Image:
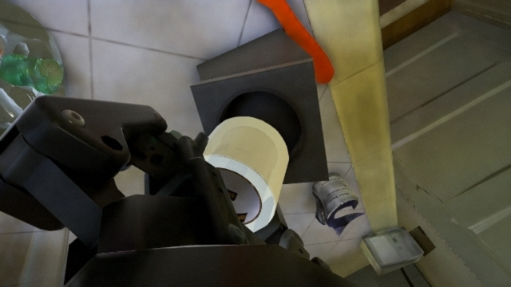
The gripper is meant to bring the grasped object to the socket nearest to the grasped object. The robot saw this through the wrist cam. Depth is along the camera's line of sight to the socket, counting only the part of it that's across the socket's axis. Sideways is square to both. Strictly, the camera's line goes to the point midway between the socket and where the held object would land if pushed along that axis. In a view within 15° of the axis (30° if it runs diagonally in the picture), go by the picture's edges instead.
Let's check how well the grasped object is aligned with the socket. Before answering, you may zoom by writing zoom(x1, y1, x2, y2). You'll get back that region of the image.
zoom(150, 30, 330, 210)
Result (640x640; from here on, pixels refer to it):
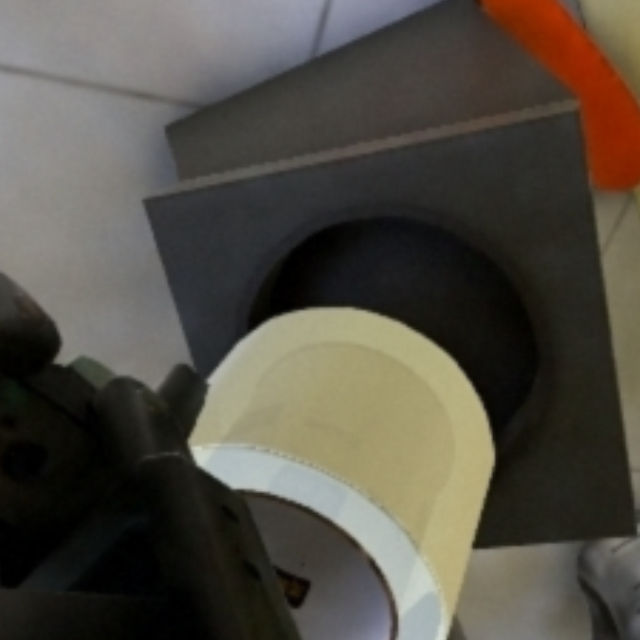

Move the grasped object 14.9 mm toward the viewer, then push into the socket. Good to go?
No. Tilt the grasped object's tail end 8° toward the viewer, pivoting on its leading end. Then make that move, and guide it straight in.

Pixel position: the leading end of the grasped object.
(350, 437)

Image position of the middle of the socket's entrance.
(388, 363)

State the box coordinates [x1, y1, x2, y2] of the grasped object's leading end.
[215, 306, 492, 550]

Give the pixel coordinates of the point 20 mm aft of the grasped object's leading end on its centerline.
(319, 495)

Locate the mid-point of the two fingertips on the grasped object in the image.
(285, 520)

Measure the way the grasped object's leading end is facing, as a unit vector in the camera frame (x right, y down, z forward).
[0.25, -0.51, 0.82]

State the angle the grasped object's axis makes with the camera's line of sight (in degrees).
37

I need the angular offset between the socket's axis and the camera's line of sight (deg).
24

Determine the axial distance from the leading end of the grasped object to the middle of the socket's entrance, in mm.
7.4

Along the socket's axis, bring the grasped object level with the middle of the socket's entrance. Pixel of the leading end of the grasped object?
(358, 421)
